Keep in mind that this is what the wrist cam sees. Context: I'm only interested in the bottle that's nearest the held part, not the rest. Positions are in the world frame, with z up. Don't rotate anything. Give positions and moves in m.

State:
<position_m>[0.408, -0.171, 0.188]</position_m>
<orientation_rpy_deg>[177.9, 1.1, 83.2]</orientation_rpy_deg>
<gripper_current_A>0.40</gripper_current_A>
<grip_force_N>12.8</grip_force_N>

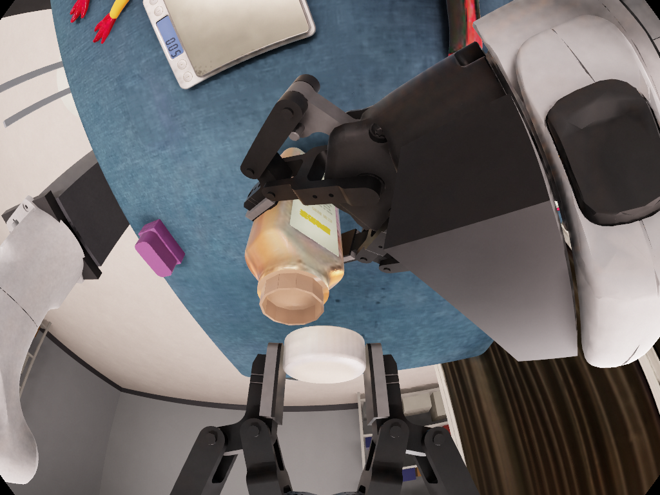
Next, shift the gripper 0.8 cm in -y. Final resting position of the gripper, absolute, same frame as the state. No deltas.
[0.408, -0.179, 0.188]
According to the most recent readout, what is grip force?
12.8 N
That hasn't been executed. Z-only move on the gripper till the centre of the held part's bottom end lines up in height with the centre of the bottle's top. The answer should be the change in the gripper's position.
[0.000, 0.000, -0.020]
